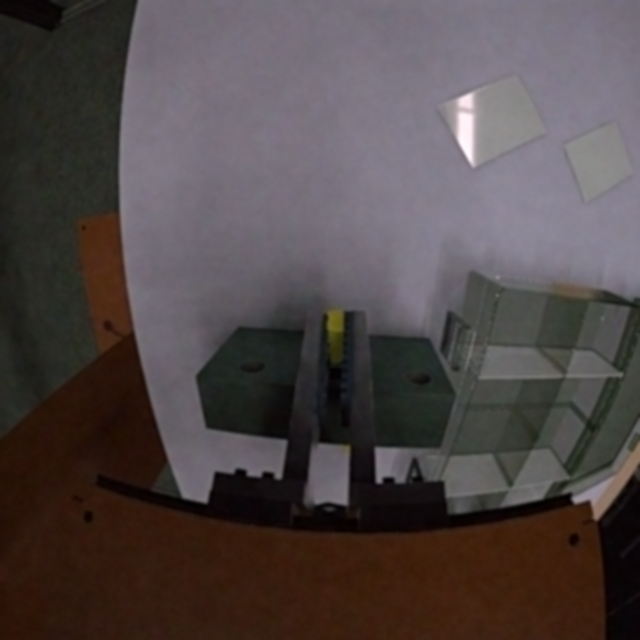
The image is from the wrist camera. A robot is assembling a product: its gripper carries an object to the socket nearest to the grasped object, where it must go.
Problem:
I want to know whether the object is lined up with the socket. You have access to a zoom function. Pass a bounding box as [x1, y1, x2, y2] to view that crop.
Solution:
[270, 280, 380, 390]
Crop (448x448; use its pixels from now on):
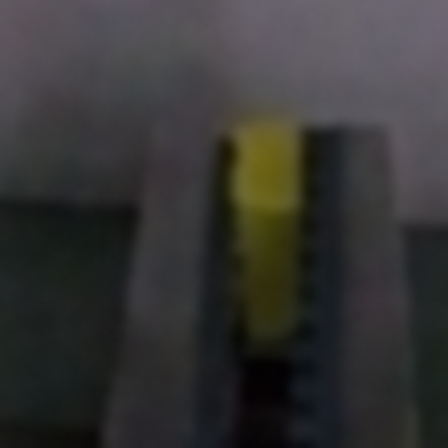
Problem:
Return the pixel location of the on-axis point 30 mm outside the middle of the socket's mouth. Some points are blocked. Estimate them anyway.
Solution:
(275, 127)
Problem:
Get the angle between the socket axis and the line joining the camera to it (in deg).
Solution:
60
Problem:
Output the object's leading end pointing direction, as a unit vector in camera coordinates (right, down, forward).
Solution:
[0.00, 0.71, 0.70]
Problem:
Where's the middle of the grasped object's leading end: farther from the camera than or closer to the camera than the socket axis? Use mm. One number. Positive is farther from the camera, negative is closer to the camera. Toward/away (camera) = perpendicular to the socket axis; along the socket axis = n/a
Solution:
3.9
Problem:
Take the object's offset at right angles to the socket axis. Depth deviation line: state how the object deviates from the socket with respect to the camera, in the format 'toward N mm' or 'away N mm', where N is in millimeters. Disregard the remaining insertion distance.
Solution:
away 3.9 mm
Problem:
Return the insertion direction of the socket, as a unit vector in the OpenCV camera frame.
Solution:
[-0.02, 0.93, 0.36]
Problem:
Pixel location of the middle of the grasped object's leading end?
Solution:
(265, 315)
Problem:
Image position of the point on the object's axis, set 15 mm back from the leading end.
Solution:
(270, 225)
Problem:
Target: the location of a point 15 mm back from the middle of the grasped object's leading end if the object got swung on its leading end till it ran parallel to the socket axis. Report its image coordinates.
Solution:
(271, 192)
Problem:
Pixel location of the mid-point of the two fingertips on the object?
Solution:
(276, 205)
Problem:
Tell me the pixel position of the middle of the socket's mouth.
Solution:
(263, 379)
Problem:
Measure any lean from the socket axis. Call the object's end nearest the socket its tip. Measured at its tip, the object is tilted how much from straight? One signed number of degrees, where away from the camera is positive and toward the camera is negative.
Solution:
+24°
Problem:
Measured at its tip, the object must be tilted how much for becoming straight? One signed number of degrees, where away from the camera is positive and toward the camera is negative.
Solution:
-24°
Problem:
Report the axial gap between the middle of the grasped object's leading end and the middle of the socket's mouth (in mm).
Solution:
6.2
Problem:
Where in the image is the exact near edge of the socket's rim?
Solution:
(262, 408)
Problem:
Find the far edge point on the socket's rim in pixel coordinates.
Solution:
(264, 353)
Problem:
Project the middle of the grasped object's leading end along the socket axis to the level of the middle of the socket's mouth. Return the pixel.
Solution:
(263, 362)
